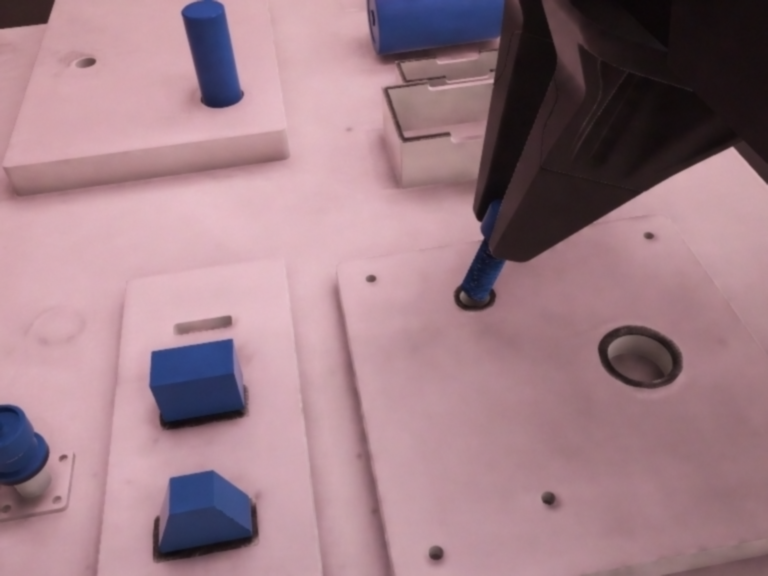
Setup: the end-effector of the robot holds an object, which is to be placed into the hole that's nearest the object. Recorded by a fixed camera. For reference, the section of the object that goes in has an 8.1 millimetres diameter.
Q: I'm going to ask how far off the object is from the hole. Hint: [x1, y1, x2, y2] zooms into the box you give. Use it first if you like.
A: [410, 230, 560, 380]
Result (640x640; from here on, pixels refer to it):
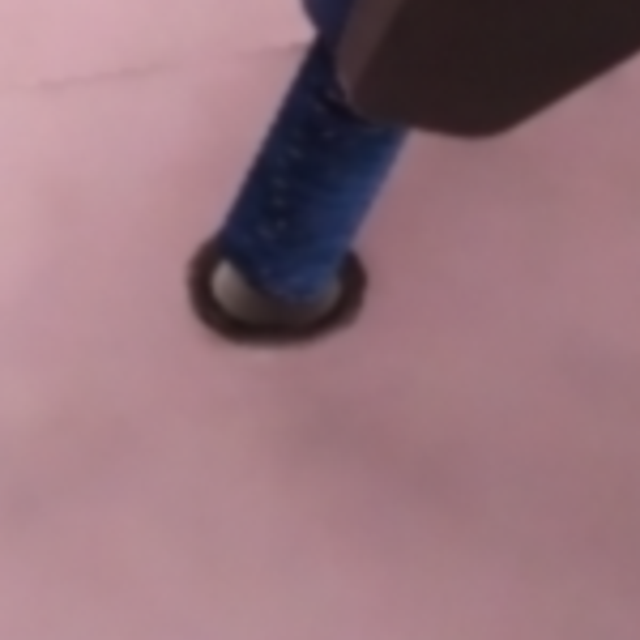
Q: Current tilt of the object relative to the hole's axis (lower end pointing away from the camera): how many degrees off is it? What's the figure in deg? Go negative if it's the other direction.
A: -9
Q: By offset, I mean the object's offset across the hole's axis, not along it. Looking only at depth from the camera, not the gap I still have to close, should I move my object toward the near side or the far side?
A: Toward the far side.
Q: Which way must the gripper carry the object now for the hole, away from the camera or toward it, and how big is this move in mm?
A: Away from the camera, 6.7 mm.
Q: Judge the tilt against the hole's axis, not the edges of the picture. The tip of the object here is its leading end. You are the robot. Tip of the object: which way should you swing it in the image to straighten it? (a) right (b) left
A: a
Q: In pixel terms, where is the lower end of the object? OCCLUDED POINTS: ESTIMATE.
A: (271, 262)
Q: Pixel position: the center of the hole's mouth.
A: (276, 282)
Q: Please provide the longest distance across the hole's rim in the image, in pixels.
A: 128
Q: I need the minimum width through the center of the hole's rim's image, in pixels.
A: 90
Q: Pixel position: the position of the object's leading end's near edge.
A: (272, 301)
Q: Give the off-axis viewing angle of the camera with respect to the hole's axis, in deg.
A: 45
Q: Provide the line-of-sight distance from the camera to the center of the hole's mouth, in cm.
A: 22.4 cm
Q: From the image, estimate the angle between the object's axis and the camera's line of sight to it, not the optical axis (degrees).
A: 56
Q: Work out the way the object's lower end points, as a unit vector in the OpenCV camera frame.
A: [-0.30, 0.74, 0.60]
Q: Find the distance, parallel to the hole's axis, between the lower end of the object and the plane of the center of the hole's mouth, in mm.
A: 8.6 mm
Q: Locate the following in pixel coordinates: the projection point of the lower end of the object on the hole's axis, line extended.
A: (281, 193)
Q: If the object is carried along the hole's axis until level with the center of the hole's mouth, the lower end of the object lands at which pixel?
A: (266, 351)
